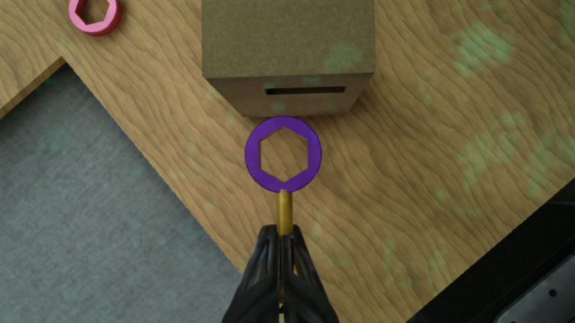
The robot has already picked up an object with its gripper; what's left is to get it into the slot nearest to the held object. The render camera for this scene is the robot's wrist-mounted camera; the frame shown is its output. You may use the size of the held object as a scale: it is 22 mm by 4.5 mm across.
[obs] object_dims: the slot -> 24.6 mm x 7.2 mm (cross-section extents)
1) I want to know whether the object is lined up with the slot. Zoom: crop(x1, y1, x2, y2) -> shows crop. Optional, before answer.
crop(140, 40, 390, 290)
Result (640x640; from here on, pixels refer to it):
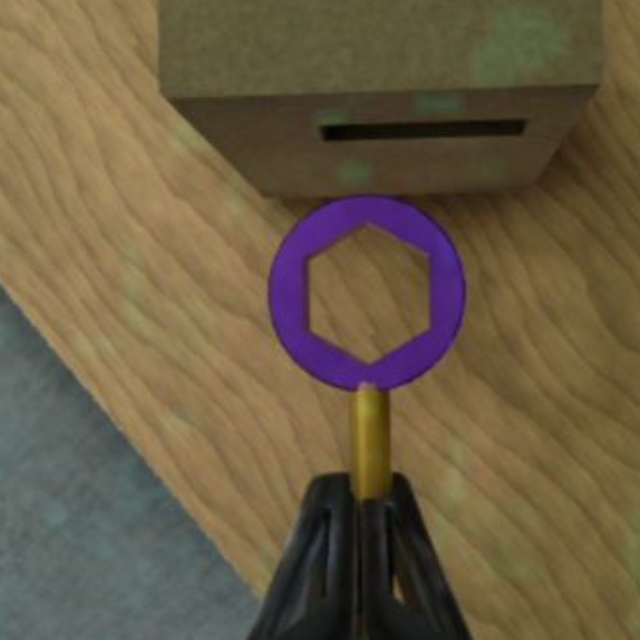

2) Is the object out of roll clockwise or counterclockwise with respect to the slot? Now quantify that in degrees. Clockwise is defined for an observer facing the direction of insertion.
counterclockwise, 3°
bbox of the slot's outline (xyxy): [316, 118, 530, 141]
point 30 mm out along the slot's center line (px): (427, 381)

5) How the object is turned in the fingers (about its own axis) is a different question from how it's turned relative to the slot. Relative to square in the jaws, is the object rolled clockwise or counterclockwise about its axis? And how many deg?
counterclockwise, 6°
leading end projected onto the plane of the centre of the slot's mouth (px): (364, 119)
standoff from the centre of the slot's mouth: 9 mm

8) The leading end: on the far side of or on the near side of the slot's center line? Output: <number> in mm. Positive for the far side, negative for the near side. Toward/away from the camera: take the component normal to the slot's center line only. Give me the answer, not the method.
-5
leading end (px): (366, 196)
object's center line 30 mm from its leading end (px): (369, 462)
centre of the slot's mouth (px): (422, 130)
